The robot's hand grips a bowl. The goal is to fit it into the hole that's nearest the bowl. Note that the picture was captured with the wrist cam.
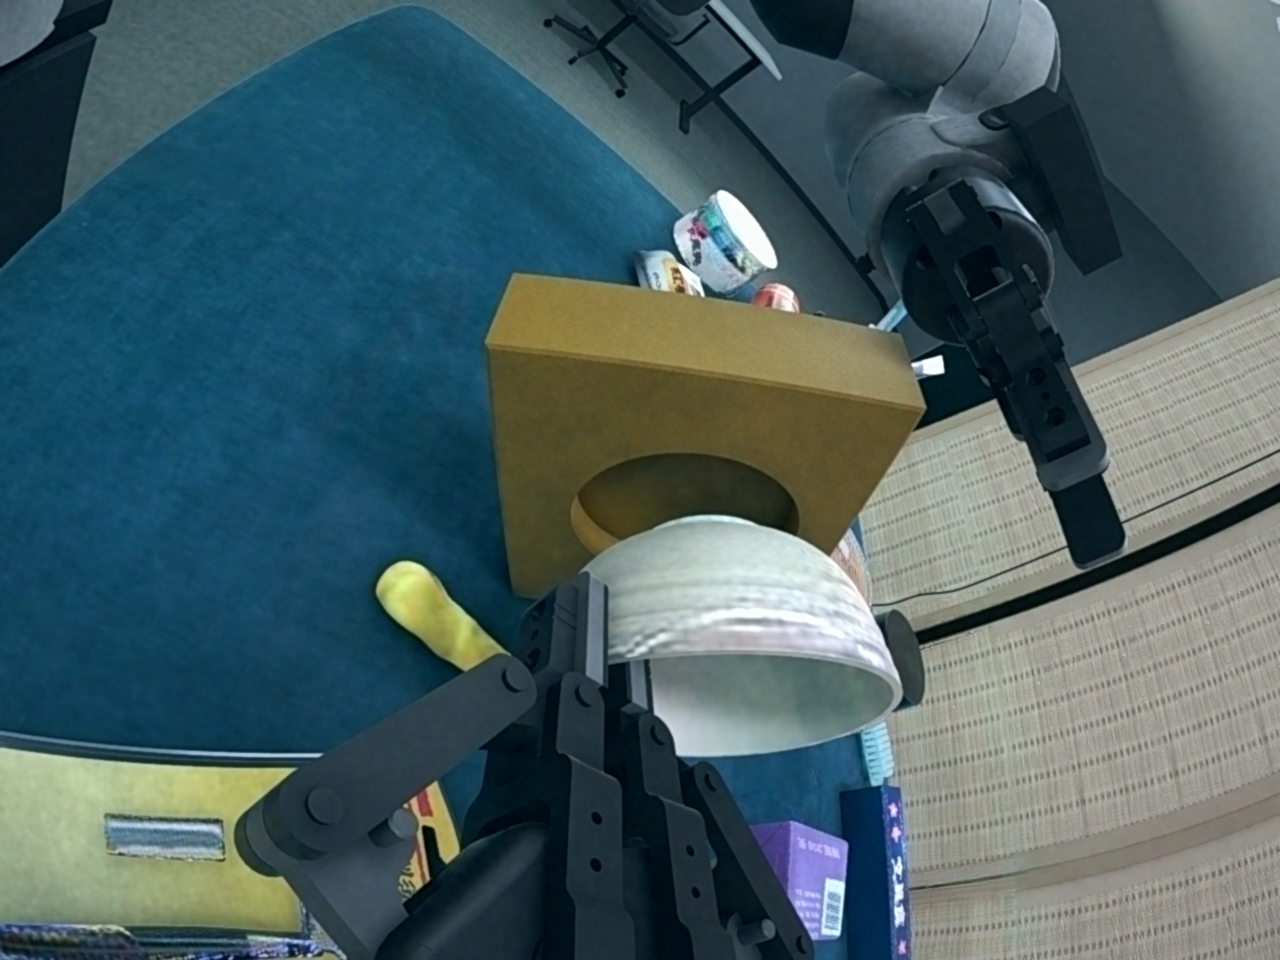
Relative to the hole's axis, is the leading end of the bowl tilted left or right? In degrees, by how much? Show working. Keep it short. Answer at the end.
Leading end at [706, 554]
50 mm back along its center line: [709, 689]
If it were straight, that would be at [703, 688]
The difference has a component of 6.0 px right
At about 3.16 px/mm, that's 6.0 / 3.16 = 1.9 mm
Its rear end leans asin(1.9 / 50) = 2° that way, so its leading end points left
Final answer: Left, 2 degrees

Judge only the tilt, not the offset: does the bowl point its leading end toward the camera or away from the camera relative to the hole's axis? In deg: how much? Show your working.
If it were straight, the bowl would be seen about 59° from end-on
It's seen about 59° from end-on
Its rear end leans 59 - 59 = 0°
Final answer: 0 degrees
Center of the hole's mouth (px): [684, 527]
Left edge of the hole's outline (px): [572, 524]
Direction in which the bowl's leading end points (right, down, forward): [0.04, -0.79, 0.61]
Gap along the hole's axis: 12.2 mm
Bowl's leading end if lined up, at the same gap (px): [683, 556]
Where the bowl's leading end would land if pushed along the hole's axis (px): [707, 526]
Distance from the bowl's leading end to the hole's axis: 8.3 mm
